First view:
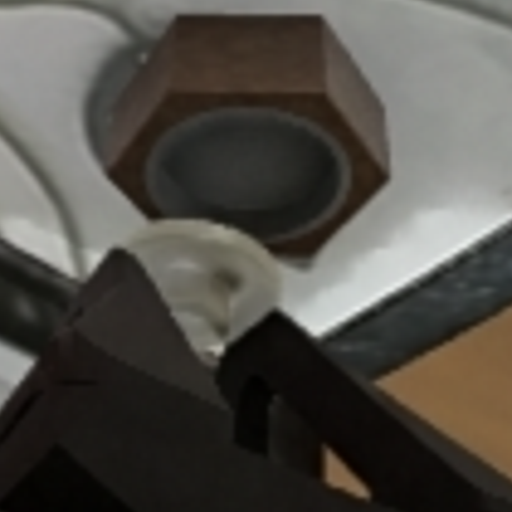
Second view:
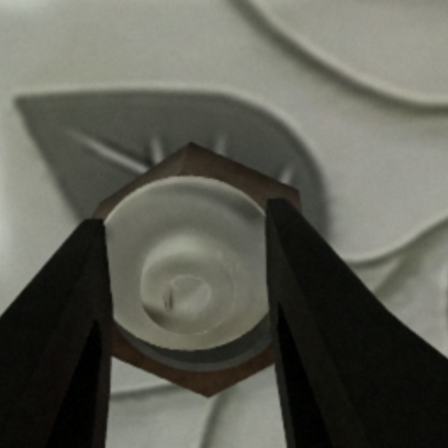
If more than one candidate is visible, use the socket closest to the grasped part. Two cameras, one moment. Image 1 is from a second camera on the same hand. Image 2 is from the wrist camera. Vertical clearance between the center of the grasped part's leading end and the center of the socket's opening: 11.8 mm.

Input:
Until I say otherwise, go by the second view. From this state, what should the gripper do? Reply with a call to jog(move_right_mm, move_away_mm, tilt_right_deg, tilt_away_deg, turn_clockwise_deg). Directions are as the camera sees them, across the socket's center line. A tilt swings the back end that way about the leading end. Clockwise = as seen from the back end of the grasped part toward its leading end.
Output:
jog(2.4, 14.1, -6, 1, 0)
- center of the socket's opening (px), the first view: (247, 180)
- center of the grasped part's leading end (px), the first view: (195, 275)
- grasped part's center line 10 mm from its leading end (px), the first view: (187, 321)
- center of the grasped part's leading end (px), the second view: (187, 259)
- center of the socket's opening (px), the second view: (195, 294)
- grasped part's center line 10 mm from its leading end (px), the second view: (187, 292)
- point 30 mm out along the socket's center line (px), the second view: (174, 410)
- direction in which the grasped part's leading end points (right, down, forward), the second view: [0.01, -0.32, 0.95]
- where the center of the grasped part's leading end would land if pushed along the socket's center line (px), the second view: (195, 226)
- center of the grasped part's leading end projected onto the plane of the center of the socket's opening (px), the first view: (199, 222)
